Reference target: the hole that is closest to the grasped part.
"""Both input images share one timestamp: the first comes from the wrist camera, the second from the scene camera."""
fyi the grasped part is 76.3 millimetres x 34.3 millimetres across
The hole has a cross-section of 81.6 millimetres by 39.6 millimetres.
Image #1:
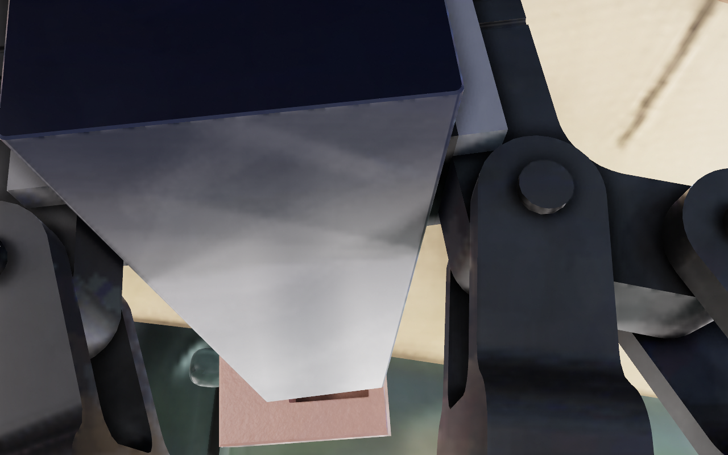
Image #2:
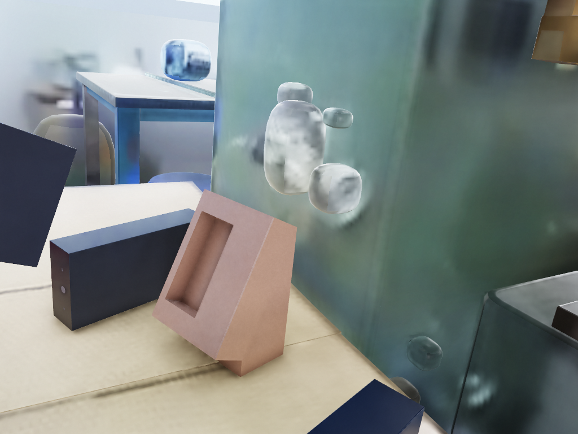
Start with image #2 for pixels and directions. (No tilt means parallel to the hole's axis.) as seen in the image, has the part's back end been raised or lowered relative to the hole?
it's been lowered.
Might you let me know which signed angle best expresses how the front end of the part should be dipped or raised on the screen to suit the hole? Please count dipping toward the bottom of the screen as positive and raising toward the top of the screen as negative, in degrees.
+2°
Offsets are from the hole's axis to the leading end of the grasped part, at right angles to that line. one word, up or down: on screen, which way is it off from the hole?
up
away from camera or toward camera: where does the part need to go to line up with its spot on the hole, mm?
toward camera, 12 mm
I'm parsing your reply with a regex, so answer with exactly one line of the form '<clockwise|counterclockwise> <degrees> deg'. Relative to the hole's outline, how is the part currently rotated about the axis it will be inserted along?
counterclockwise 3 deg
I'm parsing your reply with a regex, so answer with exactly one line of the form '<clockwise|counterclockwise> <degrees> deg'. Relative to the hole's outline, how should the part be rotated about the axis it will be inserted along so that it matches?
clockwise 3 deg
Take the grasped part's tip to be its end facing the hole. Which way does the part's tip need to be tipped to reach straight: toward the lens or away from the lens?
Away from the lens, by 6°.
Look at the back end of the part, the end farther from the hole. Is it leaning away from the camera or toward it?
Away
